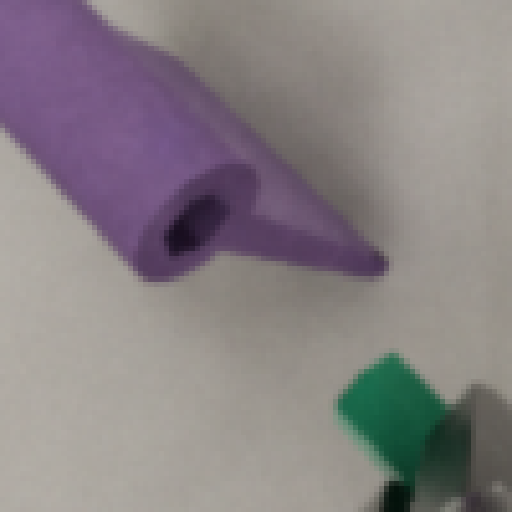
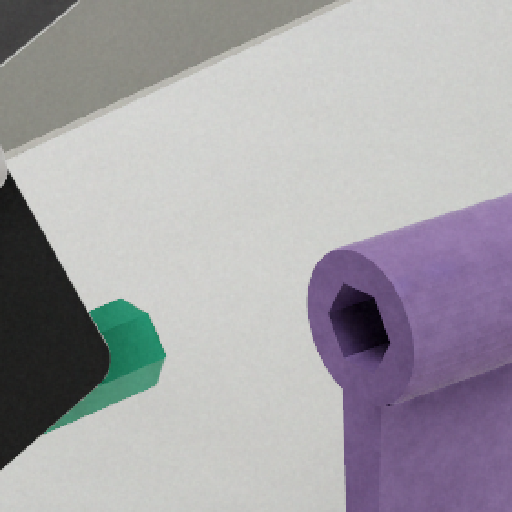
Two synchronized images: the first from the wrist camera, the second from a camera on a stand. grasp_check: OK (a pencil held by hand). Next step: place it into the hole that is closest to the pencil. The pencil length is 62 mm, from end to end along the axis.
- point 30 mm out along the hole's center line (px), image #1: (397, 429)
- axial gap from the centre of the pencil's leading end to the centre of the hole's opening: 27 mm
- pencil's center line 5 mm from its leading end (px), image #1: (401, 424)
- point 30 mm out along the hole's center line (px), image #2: (102, 415)
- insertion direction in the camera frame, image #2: [0.85, -0.23, 0.48]
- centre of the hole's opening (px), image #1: (198, 223)
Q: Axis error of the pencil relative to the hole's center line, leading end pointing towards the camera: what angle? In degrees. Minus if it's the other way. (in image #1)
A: 6
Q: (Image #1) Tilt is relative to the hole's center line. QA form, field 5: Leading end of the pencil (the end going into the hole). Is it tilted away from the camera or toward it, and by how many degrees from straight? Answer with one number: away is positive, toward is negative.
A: -6°
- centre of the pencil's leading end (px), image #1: (362, 384)
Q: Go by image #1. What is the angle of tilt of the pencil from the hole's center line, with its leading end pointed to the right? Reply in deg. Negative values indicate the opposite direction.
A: 0
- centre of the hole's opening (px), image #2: (358, 328)
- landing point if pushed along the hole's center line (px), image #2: (377, 263)
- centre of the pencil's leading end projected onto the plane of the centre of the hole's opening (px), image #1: (175, 191)
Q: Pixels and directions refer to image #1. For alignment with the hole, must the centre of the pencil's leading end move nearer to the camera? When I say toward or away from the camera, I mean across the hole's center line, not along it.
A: no
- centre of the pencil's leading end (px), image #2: (142, 340)
